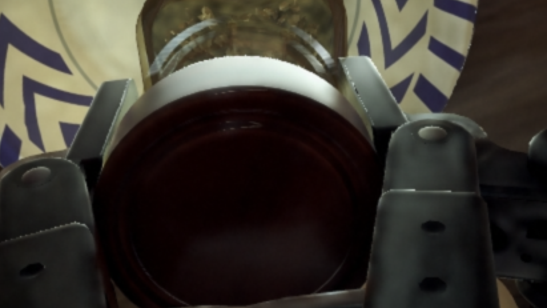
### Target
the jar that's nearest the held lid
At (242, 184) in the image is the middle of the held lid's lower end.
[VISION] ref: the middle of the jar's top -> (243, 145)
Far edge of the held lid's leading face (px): (235, 291)
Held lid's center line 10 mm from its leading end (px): (244, 219)
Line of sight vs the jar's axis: 28 degrees
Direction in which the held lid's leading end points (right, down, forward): [-0.06, -0.47, 0.88]
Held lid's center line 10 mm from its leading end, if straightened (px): (240, 220)
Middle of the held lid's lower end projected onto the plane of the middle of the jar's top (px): (245, 143)
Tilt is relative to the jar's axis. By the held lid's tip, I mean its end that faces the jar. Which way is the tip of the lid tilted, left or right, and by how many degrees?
Left, 3 degrees
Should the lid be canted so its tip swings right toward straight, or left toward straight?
Right
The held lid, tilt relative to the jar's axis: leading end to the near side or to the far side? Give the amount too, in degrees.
1 degree to the far side
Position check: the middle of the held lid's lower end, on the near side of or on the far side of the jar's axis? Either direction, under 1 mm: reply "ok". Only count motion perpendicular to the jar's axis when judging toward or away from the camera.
ok
